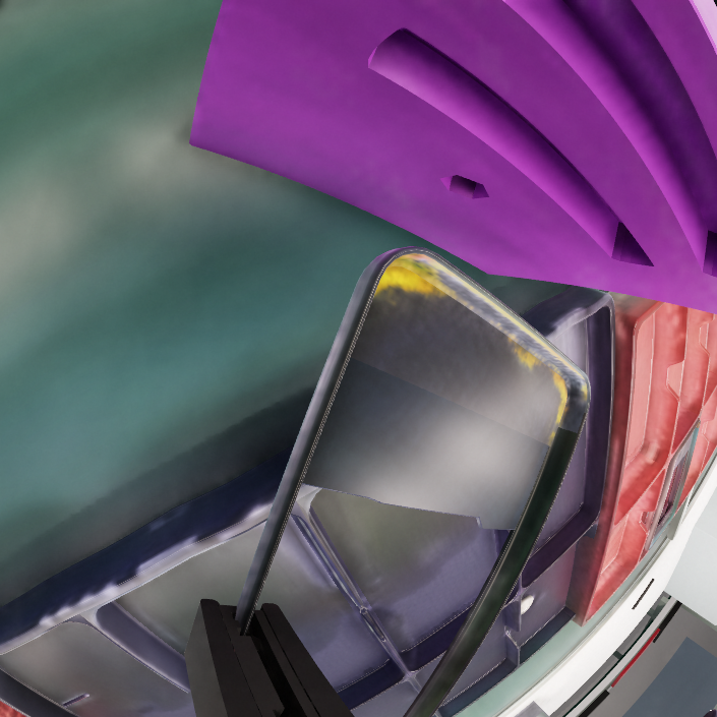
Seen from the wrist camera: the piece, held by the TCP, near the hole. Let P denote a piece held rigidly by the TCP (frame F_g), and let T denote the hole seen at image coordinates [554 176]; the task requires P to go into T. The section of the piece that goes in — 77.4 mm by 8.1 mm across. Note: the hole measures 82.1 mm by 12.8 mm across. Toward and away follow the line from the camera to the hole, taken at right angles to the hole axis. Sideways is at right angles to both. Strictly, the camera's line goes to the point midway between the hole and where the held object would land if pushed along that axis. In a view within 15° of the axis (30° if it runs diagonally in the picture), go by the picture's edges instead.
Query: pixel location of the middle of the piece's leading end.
[517, 322]
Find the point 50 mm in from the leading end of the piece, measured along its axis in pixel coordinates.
[436, 537]
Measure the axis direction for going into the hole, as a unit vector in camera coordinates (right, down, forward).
[0.31, -0.94, -0.17]
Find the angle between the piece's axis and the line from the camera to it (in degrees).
73.0°
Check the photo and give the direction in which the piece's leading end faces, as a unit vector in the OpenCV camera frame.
[0.36, -0.93, -0.01]
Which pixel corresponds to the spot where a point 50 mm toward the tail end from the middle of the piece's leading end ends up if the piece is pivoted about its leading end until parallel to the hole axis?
[439, 525]
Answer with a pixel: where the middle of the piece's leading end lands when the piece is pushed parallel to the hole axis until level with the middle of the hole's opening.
[549, 208]
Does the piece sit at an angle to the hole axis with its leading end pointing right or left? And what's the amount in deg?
left, 0.6°
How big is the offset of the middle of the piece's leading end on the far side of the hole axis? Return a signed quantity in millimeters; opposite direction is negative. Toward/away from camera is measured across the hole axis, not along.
+15.9
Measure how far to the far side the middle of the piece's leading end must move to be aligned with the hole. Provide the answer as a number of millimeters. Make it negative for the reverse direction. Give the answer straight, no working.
-15.9
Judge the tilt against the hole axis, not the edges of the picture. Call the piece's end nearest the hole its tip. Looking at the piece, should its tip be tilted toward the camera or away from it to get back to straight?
toward
